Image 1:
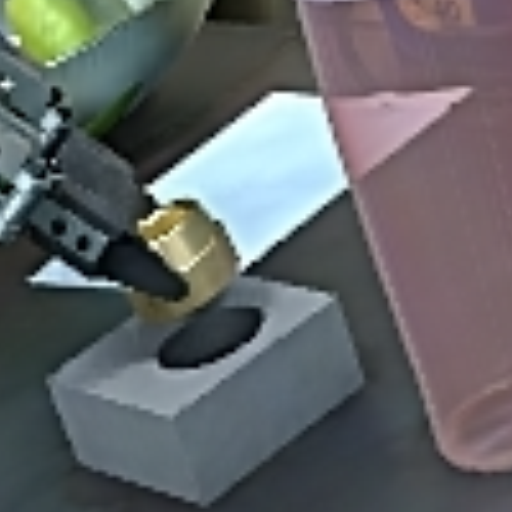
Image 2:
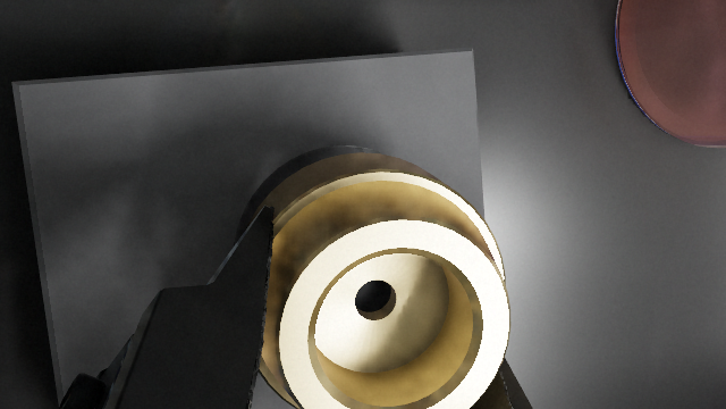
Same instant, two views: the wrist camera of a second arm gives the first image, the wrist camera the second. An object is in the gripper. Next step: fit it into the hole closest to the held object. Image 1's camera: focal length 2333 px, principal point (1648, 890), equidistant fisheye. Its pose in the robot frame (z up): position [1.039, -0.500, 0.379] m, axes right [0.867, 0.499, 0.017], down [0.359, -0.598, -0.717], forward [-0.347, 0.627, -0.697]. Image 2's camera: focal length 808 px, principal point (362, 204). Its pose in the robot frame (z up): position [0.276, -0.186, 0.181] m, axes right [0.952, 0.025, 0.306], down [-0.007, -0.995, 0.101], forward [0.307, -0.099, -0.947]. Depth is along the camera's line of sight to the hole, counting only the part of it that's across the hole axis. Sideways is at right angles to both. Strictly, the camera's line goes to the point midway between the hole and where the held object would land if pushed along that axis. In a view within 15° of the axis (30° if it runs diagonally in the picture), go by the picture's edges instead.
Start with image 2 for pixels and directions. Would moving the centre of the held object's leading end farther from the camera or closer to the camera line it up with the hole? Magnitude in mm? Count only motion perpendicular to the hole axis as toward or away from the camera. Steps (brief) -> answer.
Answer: Image 2: leading end at (358, 272), hole at (343, 255)
Image 1: leading end at (191, 289), hole at (210, 337)
Let g be the gap along the axis, d the offset away from image 2's camera, and s the offset downward in image 2
s ≈ 1.2 mm
In image 2 it looks 3.5 mm out along the axis: 0.33 g + 0.95 d - 0.01 s = 3.5
In image 1 it looks 18.0 mm out along the axis: 0.92 g - 0.4 d + 0.06 s = 18.0
Solving: g = 18.3 mm, d = -2.7 mm
Answer: 2.7 mm farther
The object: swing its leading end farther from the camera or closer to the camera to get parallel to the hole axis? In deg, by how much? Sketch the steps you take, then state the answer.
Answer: Leading end at (358, 272)
20 mm back along its center line: (385, 315)
If it were straight, that would be at (400, 298)
The difference has a component of 3.3 px closer to the camera
At about 6.47 px/mm, that's 3.3 / 6.47 = 0.5 mm
Its rear end leans asin(0.5 / 20) = 1° that way, so its leading end points farther from the camera
Answer: 1 deg closer
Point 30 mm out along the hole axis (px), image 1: (184, 262)
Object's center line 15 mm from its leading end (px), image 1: (171, 253)
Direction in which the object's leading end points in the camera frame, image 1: [0.14, 0.67, 0.73]
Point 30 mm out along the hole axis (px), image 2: (398, 287)
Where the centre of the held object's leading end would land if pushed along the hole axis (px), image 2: (328, 254)
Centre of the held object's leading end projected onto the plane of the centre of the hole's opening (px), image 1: (207, 335)
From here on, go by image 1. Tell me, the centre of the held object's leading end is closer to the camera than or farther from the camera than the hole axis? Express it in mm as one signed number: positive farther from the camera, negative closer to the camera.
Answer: 2.7
